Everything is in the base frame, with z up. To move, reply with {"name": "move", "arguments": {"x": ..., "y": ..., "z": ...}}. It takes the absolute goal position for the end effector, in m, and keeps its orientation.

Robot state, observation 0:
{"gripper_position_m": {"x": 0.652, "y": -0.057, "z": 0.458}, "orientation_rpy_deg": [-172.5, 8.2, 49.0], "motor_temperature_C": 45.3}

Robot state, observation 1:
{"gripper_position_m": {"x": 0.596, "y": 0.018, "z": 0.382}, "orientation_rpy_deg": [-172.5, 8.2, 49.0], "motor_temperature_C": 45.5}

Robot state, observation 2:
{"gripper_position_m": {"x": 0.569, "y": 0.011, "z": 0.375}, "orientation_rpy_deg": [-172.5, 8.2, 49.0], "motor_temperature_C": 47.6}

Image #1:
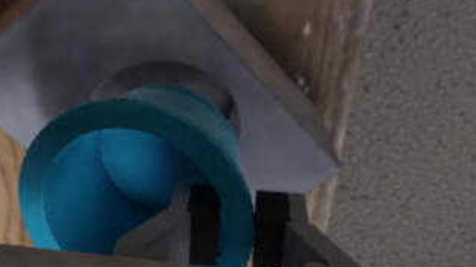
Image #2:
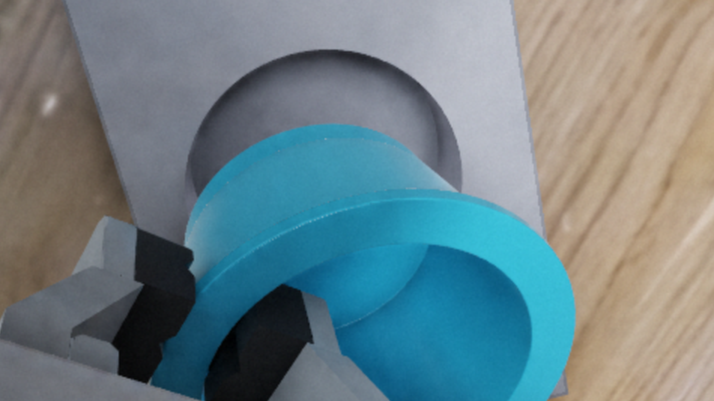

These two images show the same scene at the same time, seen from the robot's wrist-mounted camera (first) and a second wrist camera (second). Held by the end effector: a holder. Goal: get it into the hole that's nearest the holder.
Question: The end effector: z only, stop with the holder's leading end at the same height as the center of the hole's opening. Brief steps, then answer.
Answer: Now at {"x": 0.569, "y": 0.011, "z": 0.375}
Move by {"x": 0.000, "y": 0.000, "z": -0.022}
x: 0.569 + 0.000 = 0.569
y: 0.011 + 0.000 = 0.011
z: 0.375 - 0.022 = 0.353
=> {"name": "move", "arguments": {"x": 0.569, "y": 0.011, "z": 0.353}}
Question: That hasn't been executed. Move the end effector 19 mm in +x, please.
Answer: {"name": "move", "arguments": {"x": 0.588, "y": 0.011, "z": 0.375}}
